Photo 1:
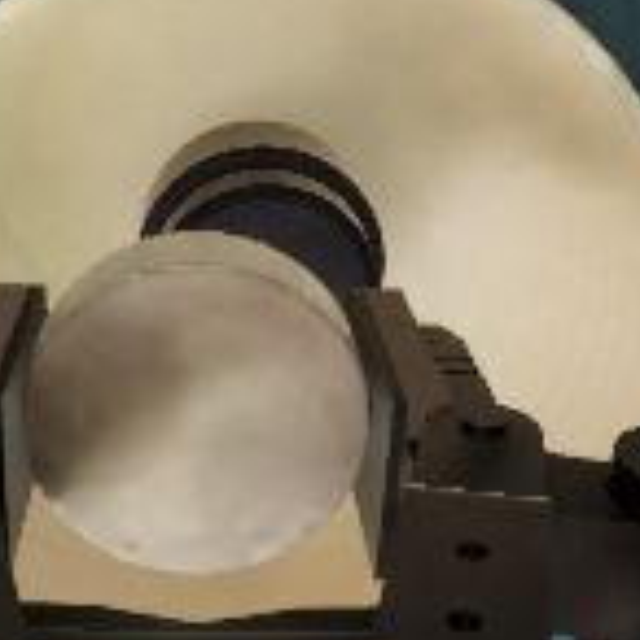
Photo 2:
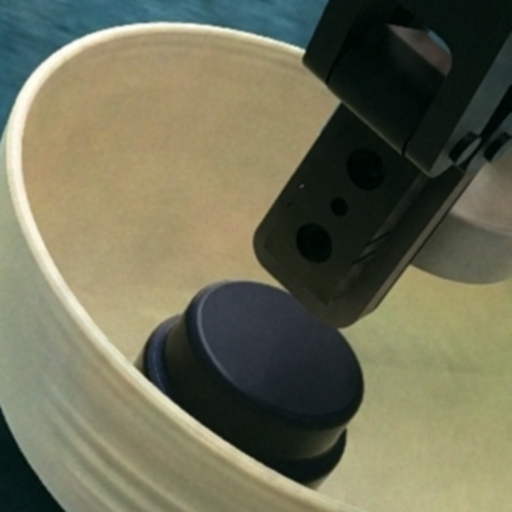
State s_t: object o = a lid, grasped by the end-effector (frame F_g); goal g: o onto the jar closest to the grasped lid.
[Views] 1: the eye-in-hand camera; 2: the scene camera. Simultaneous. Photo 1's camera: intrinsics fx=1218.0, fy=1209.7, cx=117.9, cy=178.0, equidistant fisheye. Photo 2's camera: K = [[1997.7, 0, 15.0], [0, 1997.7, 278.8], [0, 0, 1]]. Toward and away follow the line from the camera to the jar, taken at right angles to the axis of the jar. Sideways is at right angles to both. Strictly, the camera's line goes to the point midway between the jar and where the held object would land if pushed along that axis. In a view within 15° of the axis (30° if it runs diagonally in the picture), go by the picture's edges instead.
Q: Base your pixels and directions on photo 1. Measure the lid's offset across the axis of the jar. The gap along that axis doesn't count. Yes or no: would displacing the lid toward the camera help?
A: No
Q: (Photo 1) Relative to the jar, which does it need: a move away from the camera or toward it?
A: away
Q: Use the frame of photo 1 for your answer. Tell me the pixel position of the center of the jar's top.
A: [266, 297]
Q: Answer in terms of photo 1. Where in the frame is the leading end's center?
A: [195, 384]
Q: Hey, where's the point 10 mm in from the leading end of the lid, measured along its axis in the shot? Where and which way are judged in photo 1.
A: [196, 421]
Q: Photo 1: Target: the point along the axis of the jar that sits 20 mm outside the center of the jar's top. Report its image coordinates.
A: [274, 353]
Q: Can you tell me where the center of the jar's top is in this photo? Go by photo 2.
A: [280, 346]
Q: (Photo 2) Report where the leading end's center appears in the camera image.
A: [420, 198]
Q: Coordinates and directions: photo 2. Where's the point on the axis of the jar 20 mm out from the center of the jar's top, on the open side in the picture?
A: [336, 266]
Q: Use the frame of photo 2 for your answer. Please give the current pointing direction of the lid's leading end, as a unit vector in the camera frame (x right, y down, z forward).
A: [-0.40, 0.67, 0.62]
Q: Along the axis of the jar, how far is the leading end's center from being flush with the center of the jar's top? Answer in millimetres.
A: 34.2 mm
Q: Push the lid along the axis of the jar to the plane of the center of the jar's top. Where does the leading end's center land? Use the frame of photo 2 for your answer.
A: [321, 335]
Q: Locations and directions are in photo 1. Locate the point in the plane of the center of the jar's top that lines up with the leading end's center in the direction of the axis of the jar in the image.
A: [194, 282]
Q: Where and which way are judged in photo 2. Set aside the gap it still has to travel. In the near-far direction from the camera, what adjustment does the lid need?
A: Move it nearer the camera.
